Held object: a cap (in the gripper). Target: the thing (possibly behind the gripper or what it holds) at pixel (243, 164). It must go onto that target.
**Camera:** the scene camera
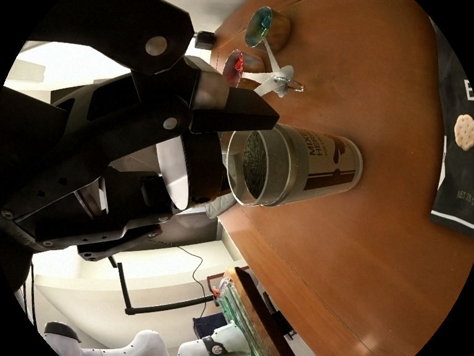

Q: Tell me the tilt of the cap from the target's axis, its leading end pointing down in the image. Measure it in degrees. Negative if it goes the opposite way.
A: -10

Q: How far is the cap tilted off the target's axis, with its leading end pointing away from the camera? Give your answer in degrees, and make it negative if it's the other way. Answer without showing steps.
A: 11

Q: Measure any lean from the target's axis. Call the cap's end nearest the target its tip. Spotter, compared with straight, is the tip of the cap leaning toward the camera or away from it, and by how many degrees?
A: Away from the camera, 11°

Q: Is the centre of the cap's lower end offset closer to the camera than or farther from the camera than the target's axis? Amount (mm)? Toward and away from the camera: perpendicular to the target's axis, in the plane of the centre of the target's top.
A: farther, 2 mm

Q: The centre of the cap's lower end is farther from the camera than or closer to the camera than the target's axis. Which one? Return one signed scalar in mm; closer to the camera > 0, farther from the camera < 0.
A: -2

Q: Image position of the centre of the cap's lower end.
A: (195,153)

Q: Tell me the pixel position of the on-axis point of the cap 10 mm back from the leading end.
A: (173,157)

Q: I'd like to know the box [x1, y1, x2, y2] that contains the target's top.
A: [226, 122, 268, 206]

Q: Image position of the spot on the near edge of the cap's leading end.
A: (221,149)

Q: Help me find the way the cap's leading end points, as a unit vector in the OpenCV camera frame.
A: [0.79, -0.24, 0.57]

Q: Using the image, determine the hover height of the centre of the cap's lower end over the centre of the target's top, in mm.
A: 23 mm

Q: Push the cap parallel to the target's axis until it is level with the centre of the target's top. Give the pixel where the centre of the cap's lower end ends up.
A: (240,153)
